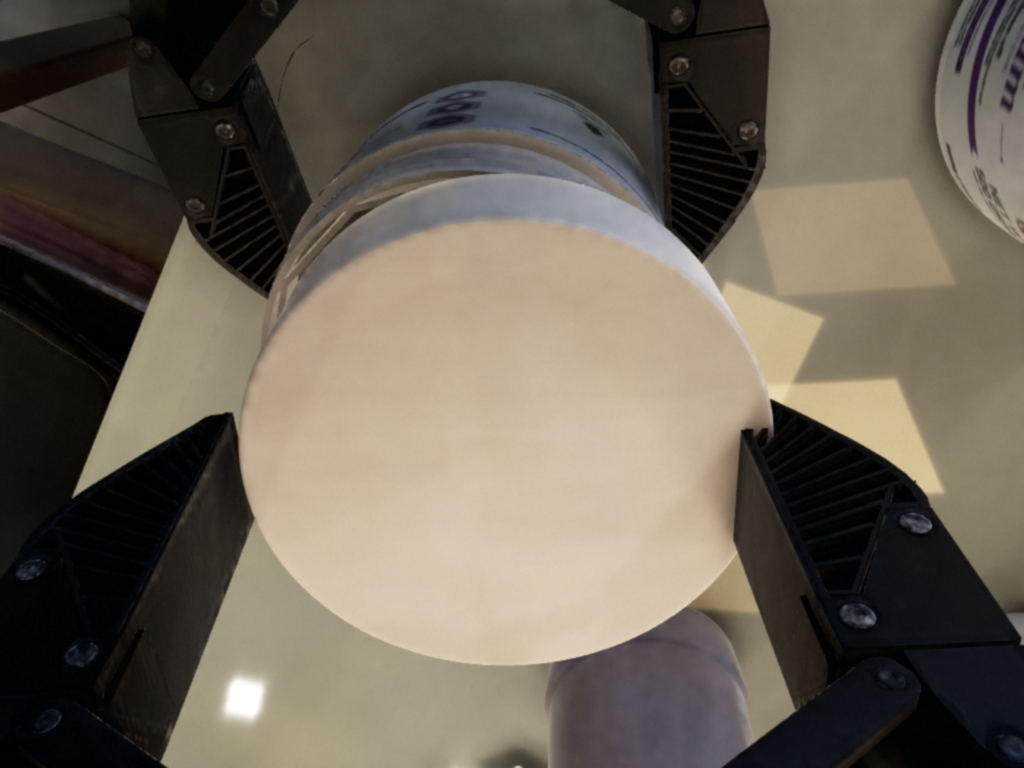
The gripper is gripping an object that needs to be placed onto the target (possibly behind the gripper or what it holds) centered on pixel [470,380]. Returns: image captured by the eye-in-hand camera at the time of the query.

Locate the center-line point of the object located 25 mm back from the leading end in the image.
[507, 470]

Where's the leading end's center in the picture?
[506, 405]

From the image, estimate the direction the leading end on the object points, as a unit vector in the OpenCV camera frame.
[-0.01, -0.48, 0.88]

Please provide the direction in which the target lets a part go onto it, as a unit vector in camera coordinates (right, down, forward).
[0.06, -0.48, 0.88]

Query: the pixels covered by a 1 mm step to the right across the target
4.5

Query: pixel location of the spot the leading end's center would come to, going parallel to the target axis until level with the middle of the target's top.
[508, 386]

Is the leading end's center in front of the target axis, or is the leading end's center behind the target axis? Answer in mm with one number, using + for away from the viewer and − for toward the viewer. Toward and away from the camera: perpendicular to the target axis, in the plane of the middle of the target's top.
0.2
